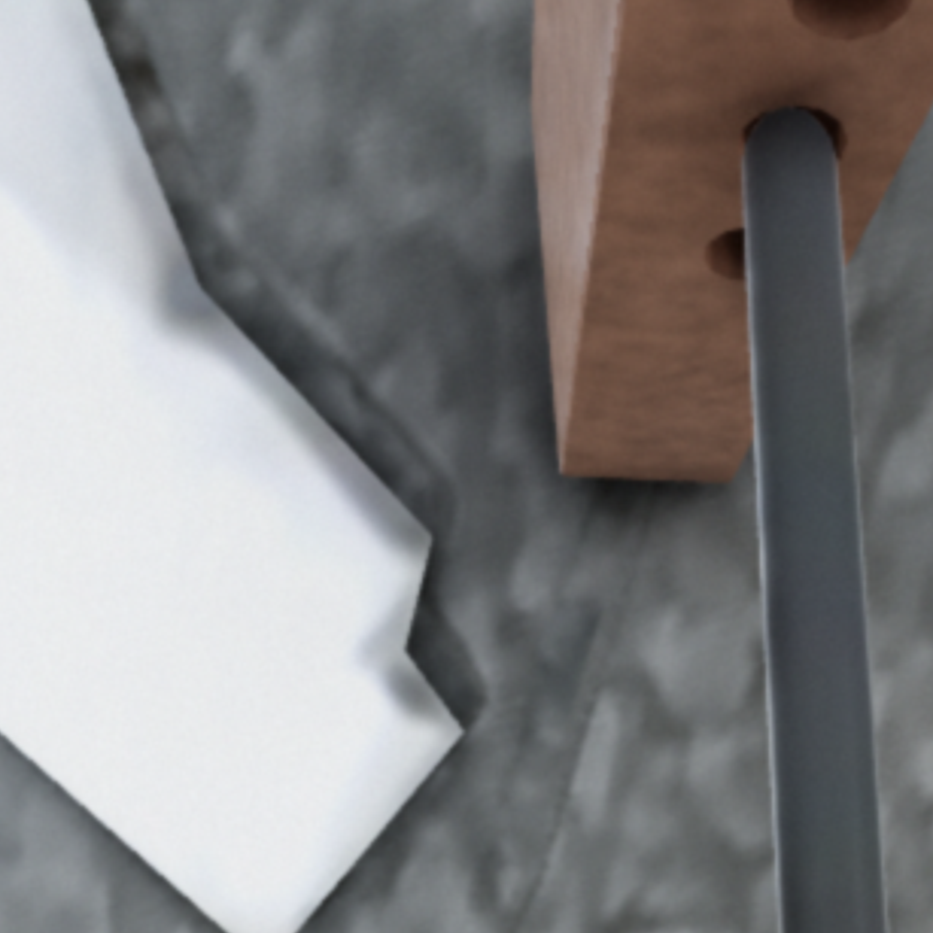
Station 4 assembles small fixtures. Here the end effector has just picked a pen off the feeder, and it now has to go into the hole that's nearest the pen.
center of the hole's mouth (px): (792, 144)
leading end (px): (787, 142)
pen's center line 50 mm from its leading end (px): (822, 734)
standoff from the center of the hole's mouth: 1.6 mm
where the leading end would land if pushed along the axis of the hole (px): (786, 120)
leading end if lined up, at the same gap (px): (793, 166)
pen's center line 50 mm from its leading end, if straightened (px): (823, 780)
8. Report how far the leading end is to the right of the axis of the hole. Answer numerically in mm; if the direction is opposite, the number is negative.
-0.4
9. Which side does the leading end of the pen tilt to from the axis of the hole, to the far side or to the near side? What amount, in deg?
far side, 16°
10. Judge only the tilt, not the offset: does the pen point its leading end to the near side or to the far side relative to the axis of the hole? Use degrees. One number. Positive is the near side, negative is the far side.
-16
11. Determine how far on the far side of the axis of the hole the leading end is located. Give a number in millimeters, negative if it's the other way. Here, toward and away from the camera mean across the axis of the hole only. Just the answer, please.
-2.9
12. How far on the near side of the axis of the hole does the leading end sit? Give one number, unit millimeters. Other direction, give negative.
2.9
